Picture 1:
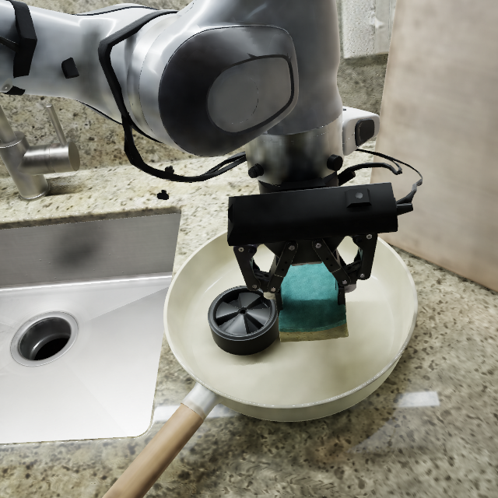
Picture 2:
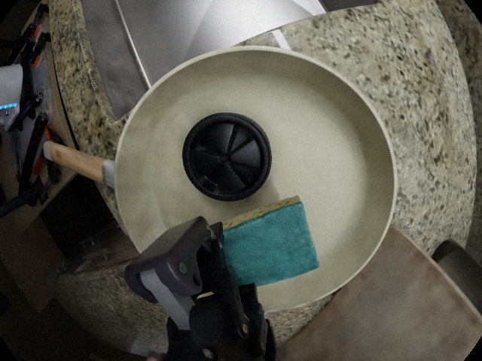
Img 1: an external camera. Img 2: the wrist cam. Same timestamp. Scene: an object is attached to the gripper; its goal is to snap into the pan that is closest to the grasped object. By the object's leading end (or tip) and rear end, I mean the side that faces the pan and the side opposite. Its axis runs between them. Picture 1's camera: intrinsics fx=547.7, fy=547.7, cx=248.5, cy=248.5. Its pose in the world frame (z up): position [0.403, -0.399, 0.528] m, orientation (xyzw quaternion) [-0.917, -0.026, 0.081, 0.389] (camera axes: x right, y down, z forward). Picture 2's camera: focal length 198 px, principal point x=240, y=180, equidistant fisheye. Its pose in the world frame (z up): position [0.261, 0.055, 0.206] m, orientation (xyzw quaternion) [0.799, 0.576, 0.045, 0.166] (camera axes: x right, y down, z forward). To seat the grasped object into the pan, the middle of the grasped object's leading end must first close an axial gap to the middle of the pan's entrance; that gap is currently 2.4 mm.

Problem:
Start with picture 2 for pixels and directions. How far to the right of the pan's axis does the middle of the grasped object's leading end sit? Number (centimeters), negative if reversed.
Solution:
0.4
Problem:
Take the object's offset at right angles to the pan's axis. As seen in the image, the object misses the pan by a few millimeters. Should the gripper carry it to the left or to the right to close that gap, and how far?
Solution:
To the left, 4 mm
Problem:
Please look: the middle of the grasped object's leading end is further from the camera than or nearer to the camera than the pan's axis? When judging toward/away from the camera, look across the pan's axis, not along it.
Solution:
Further
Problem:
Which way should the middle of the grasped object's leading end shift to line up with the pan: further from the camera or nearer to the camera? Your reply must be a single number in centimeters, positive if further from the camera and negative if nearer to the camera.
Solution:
-2.8
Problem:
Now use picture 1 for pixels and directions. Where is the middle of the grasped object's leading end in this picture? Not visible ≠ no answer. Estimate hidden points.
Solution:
x=310, y=299
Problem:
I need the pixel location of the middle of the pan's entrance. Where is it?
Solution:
x=287, y=294
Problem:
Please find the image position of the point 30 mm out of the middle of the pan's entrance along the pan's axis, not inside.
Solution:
x=284, y=277
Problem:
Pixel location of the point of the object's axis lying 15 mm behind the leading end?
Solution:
x=309, y=290
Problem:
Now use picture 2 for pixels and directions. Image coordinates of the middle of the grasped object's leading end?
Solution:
x=249, y=247
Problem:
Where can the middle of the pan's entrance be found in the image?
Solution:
x=248, y=219
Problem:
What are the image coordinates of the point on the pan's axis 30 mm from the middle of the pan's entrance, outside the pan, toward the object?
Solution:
x=245, y=239
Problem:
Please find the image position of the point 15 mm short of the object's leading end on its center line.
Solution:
x=247, y=257
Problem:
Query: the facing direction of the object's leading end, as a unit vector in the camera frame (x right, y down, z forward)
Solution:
[0.12, -0.31, 0.94]
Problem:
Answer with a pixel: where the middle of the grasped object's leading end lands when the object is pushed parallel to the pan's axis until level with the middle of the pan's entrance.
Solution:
x=249, y=245
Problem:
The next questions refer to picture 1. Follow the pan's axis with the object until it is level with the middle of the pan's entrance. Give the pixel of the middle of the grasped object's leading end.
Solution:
x=310, y=300
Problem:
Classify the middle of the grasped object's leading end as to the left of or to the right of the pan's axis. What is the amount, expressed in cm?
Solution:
2.6 cm right
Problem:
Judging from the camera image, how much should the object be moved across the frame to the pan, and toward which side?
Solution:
26 mm toward the left
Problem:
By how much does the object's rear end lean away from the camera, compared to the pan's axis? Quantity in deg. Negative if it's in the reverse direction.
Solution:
0.0
